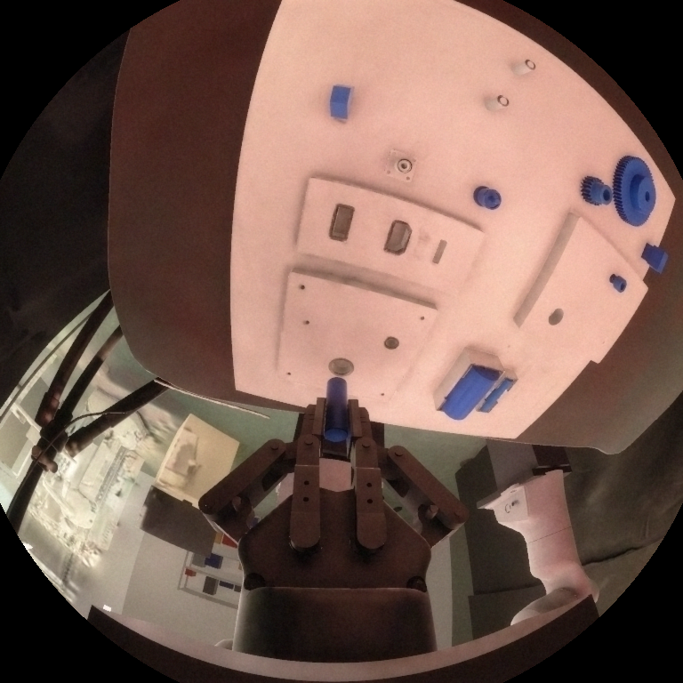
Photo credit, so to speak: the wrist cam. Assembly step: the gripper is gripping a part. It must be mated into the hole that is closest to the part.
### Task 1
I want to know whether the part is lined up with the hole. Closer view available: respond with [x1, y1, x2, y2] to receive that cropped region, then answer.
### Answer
[250, 290, 410, 450]
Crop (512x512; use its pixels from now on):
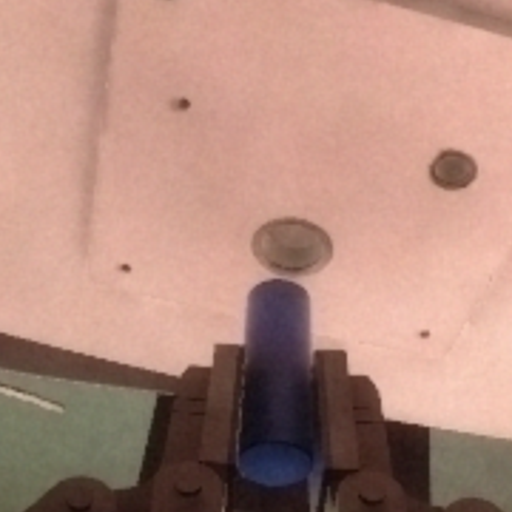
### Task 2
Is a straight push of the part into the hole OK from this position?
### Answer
No. Tilt the part's back end 4 deg left and 5 deg away from the camera, pivoting on its leading end. Shift the part 1.8 mm right and 4.2 mm away from the camera. Then guide it straight in.
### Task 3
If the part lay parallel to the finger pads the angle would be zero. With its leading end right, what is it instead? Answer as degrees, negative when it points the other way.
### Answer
0
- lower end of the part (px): [278, 301]
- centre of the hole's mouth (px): [292, 247]
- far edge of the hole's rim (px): [289, 269]
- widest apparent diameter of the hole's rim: 63 px
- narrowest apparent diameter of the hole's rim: 45 px
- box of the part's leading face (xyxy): [246, 277, 311, 324]
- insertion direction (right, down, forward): [0.08, -0.62, 0.78]
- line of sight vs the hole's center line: 44 deg
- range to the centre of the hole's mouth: 22.5 cm
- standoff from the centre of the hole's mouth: 23.7 mm
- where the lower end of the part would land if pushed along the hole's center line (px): [287, 235]
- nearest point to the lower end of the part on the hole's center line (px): [284, 313]
